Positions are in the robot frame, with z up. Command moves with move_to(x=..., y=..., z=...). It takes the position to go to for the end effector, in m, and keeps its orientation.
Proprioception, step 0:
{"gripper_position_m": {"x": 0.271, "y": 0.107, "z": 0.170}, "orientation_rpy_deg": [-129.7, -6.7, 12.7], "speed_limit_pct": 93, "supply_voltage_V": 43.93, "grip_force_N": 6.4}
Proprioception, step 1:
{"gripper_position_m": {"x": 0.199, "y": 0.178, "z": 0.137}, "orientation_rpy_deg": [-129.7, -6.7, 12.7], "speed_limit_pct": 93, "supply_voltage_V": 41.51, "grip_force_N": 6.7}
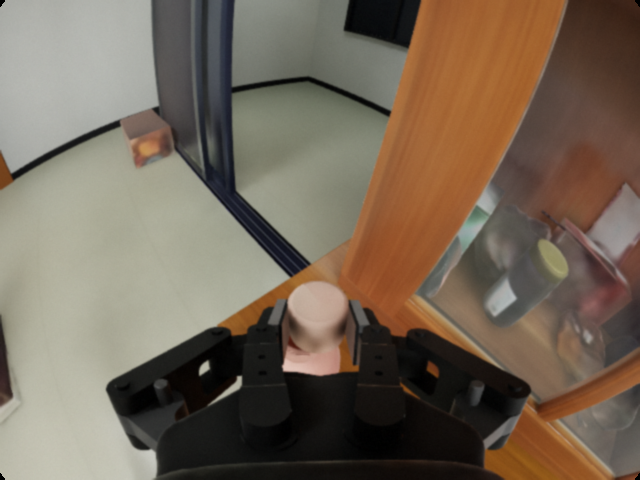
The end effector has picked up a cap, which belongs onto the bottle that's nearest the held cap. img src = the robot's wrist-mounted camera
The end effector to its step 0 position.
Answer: move_to(x=0.271, y=0.107, z=0.170)
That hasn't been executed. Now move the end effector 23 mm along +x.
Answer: move_to(x=0.222, y=0.178, z=0.137)
